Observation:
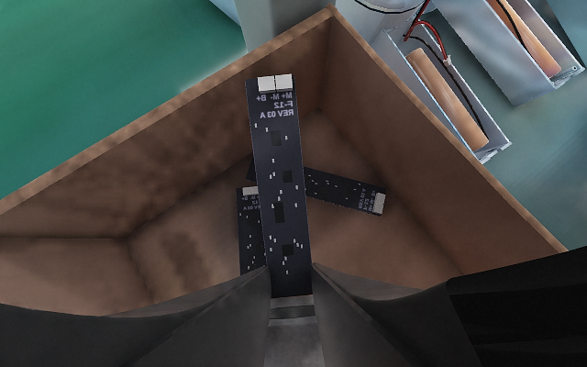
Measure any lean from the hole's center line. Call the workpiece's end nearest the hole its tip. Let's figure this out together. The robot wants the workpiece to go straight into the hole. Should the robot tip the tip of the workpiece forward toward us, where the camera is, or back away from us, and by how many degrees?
Forward toward us, 3 degrees.
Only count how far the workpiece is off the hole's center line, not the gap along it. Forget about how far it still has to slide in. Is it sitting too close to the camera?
No
